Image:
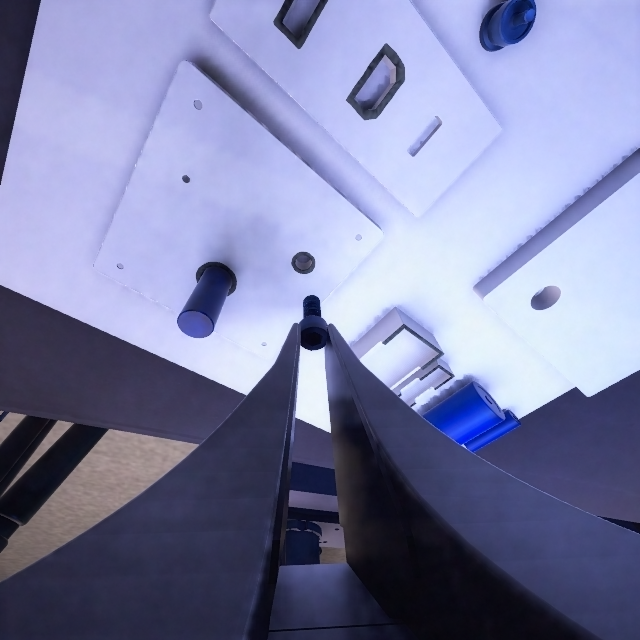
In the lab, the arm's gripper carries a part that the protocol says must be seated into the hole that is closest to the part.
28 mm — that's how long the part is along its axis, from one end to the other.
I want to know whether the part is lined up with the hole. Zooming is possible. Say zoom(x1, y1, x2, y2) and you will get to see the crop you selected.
zoom(240, 230, 370, 360)
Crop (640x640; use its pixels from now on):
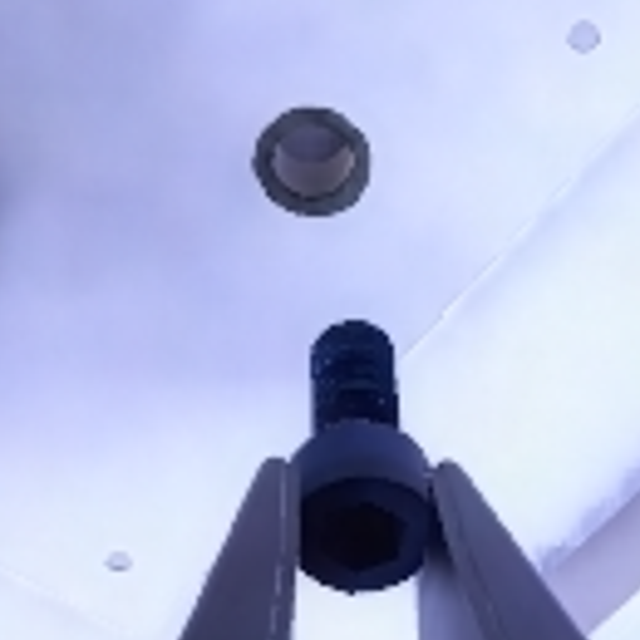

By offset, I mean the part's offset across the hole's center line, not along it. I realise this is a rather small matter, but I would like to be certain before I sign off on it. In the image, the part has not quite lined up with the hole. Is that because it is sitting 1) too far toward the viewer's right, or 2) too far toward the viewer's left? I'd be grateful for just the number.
1

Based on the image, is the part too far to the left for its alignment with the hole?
No

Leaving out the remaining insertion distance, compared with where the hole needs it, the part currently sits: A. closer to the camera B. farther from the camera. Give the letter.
B
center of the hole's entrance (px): [312, 163]
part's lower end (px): [352, 352]
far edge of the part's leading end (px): [353, 387]
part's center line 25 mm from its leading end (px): [360, 514]
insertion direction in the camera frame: [-0.05, -0.57, 0.82]
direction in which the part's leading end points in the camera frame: [-0.05, -0.59, 0.81]
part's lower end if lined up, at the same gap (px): [315, 301]
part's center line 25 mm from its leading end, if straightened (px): [361, 511]
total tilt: 1°
